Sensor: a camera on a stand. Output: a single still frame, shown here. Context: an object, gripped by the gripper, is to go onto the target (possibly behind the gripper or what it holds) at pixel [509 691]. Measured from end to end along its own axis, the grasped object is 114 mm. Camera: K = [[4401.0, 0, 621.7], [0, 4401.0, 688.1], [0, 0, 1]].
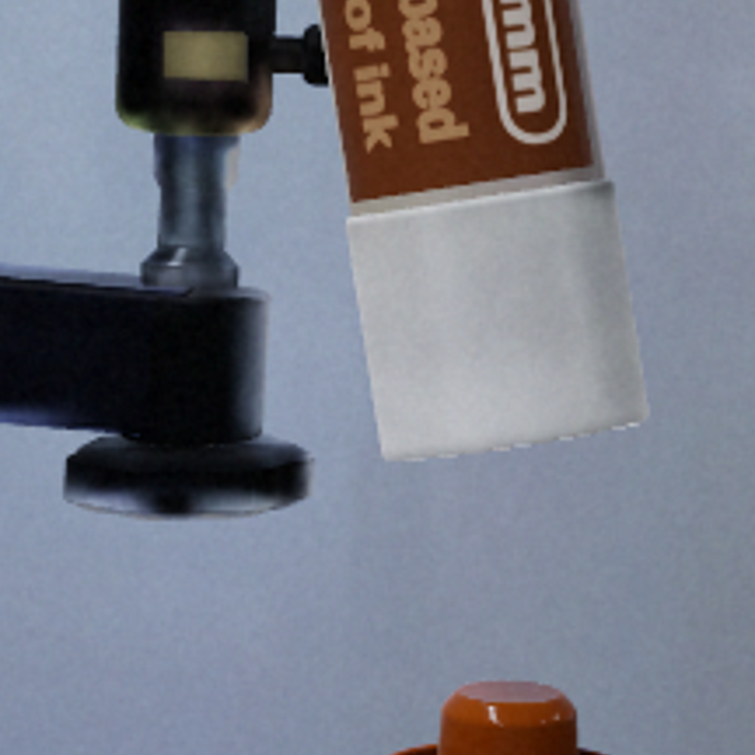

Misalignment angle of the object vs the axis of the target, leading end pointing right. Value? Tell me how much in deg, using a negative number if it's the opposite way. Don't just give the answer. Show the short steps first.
Leading end at (516, 440)
20 mm back along its center line: (470, 140)
If it were straight, that would be at (525, 138)
The difference has a component of 55.0 px left
At about 15.22 px/mm, that's 55.0 / 15.22 = 3.6 mm
Its upper end leans asin(3.6 / 20) = 10° that way, so its leading end points right
Final answer: 10
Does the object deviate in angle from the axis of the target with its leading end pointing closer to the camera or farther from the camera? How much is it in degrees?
6 degrees closer
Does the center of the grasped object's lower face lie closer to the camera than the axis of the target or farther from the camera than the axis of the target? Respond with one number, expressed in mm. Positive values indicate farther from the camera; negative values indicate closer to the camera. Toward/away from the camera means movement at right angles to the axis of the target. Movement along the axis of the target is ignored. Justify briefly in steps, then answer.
Leading end at (516, 440), target at (509, 691)
Gap along the axis ≈ 17.1 mm
Pushed straight on, it lands at (509, 690)
Its miss has a component of 1.1 px farther from the camera
Scale that way ≈ 3.32 px/mm
Offset = 1.1 / 3.32 = 0.3 mm
Final answer: 0.3
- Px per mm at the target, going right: 14.9
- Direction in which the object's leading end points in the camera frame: [0.15, 0.98, 0.11]
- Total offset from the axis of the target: 0.3 mm
